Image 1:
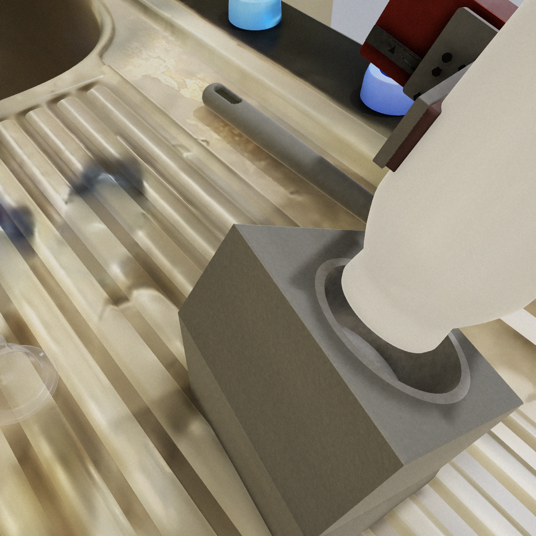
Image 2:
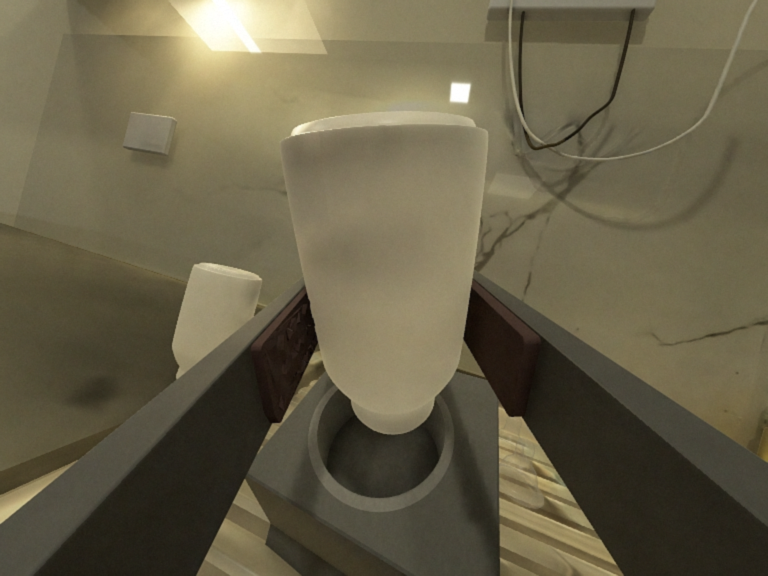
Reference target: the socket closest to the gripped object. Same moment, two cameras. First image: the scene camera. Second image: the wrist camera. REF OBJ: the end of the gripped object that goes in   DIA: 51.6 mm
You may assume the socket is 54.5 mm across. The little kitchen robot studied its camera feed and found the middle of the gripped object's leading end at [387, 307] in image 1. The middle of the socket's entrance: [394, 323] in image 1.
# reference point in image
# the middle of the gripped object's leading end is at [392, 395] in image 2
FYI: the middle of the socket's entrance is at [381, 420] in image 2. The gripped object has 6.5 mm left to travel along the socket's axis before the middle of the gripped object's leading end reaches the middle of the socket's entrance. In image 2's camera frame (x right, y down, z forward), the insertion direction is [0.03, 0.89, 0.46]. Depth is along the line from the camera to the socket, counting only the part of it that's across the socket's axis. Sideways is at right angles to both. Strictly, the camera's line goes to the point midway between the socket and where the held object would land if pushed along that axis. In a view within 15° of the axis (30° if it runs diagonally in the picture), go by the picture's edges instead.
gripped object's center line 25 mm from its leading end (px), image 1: [441, 252]
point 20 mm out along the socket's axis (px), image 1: [433, 282]
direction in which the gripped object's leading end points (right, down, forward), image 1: [-0.51, 0.69, 0.52]
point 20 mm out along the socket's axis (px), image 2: [379, 388]
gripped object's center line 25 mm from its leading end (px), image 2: [390, 352]
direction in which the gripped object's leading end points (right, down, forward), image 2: [0.04, 0.89, 0.45]
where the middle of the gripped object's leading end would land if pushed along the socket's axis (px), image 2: [392, 404]
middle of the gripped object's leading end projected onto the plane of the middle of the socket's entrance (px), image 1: [375, 321]
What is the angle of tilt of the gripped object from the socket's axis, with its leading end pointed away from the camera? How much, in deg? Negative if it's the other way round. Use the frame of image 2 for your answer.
-0.6
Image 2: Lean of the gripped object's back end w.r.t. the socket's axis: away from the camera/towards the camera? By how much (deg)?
0.6° away
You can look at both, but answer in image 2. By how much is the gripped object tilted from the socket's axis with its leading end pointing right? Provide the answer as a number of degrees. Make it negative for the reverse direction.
1.1
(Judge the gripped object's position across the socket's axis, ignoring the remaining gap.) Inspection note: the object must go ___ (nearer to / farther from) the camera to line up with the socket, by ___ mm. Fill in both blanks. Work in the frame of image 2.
Nearer to, 7 mm
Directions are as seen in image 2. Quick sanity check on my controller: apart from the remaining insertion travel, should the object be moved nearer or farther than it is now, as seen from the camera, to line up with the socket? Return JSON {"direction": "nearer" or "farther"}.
{"direction": "nearer"}
